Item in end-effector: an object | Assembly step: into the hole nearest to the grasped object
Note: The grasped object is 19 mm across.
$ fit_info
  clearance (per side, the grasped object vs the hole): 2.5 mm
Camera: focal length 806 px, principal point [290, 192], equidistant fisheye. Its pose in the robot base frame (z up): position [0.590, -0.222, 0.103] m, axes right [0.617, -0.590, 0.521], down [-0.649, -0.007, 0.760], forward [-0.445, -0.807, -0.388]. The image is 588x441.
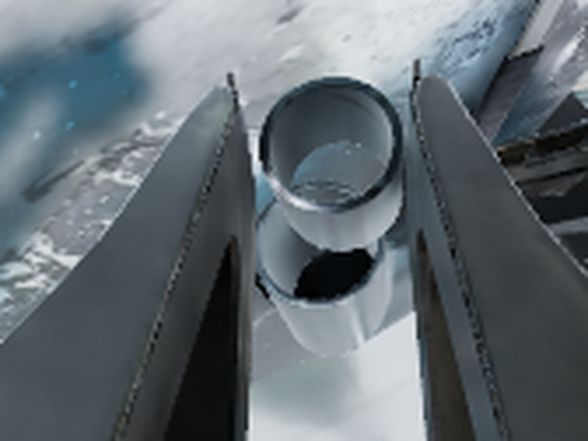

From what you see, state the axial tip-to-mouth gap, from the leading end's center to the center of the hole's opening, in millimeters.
37.6

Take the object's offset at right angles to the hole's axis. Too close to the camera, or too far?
Too close.

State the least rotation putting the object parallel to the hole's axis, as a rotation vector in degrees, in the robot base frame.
[-5, 3, -3]

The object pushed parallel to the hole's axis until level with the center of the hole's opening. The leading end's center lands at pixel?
[355, 265]

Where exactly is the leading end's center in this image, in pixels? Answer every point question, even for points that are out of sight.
[342, 192]

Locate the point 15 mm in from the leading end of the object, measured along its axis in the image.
[335, 163]

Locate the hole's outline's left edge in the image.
[260, 256]

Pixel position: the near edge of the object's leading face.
[357, 249]

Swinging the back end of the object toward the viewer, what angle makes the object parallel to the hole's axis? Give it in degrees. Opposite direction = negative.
-7

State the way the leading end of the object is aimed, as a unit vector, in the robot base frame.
[-0.52, -0.85, -0.09]

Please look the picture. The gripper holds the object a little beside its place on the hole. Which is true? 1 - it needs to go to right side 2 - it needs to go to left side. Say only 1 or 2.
2

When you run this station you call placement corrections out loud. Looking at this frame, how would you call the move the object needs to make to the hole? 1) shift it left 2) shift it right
1

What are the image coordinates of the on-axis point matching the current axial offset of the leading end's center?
[294, 165]

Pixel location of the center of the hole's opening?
[317, 242]

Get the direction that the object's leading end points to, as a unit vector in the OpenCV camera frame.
[0.13, 0.27, 0.95]
